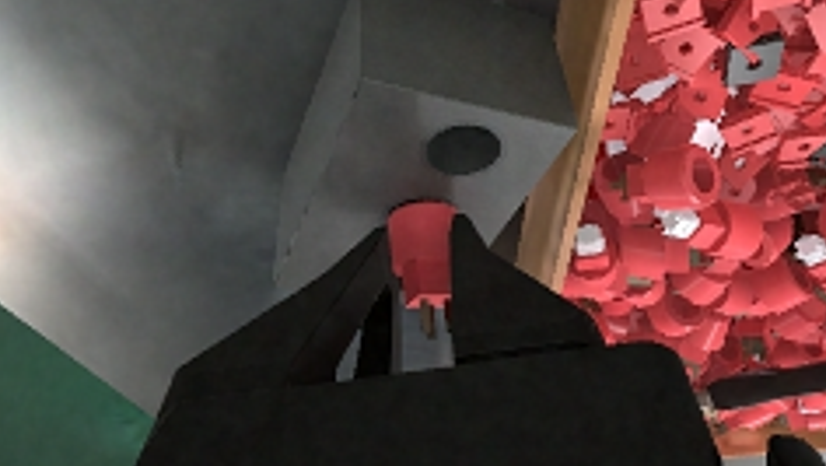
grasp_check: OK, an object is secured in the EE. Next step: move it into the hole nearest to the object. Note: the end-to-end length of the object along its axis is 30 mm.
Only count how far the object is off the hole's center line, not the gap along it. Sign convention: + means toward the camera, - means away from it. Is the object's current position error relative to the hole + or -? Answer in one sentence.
The error is +.
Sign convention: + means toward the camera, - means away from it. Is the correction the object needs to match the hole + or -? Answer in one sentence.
The correction is -.
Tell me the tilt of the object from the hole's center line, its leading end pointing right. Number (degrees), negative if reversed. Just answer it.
-2
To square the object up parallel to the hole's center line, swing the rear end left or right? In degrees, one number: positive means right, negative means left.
-2
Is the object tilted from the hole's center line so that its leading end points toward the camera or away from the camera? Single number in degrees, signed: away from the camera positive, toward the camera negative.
-15
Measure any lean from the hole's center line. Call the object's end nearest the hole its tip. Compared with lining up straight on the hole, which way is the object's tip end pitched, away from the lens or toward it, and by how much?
Toward the lens, 15°
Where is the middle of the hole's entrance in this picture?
[420, 219]
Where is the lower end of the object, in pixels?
[422, 213]
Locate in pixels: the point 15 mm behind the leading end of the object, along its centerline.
[429, 273]
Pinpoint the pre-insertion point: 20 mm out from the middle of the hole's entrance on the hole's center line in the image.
[425, 288]
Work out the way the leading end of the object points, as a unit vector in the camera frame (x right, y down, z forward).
[-0.10, -0.88, 0.46]
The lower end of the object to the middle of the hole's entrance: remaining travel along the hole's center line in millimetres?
4.1 mm
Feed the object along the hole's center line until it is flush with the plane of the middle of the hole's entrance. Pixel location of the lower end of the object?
[421, 200]
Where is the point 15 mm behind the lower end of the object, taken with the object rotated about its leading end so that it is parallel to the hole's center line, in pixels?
[426, 266]
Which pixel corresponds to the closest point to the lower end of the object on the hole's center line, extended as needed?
[421, 233]
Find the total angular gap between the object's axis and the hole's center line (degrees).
15
